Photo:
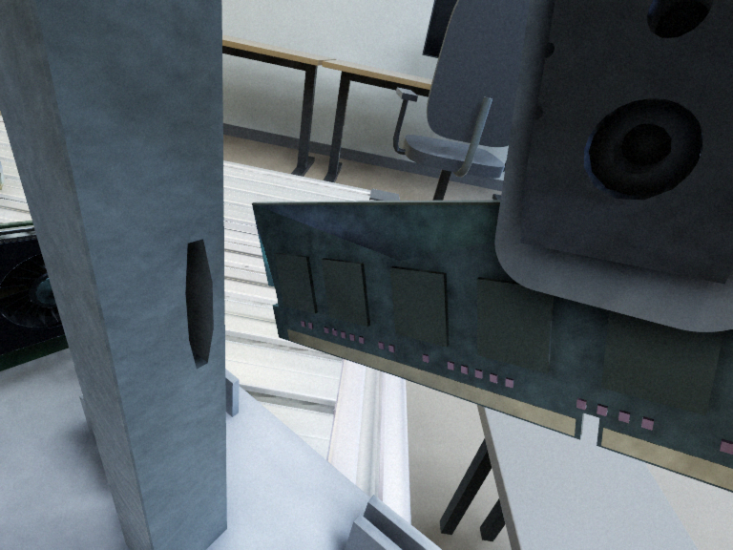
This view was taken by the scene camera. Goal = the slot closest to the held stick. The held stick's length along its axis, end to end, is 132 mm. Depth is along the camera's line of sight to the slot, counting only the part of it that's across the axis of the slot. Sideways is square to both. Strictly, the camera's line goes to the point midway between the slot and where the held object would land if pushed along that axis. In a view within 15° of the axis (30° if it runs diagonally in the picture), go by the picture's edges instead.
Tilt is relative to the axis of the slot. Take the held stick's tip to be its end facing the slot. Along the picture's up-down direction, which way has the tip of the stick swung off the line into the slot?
Downward

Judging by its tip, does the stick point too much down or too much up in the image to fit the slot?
down

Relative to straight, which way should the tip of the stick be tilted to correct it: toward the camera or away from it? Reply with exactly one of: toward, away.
toward

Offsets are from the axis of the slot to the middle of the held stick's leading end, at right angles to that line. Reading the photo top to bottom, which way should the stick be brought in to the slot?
Toward the bottom

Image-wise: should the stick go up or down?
Down
